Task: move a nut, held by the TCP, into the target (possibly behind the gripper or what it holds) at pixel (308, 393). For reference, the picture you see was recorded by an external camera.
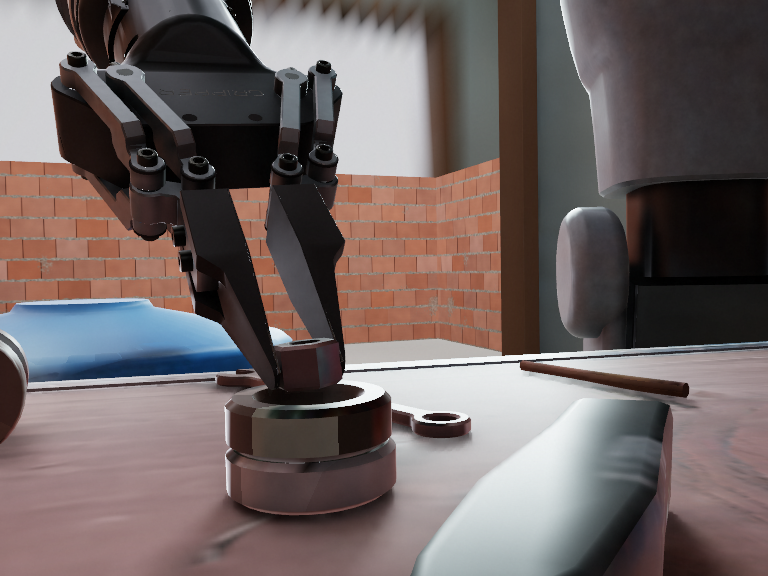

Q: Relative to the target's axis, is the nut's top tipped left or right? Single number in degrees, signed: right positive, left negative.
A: -5
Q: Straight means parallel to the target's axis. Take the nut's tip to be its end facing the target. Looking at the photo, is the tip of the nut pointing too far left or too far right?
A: It's pointing too far right.
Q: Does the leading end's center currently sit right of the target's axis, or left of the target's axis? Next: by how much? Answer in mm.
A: 0.1 mm right
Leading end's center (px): (309, 385)
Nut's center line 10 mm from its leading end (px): (304, 342)
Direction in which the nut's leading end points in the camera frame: [0.11, 0.99, 0.03]
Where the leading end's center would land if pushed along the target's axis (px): (309, 393)
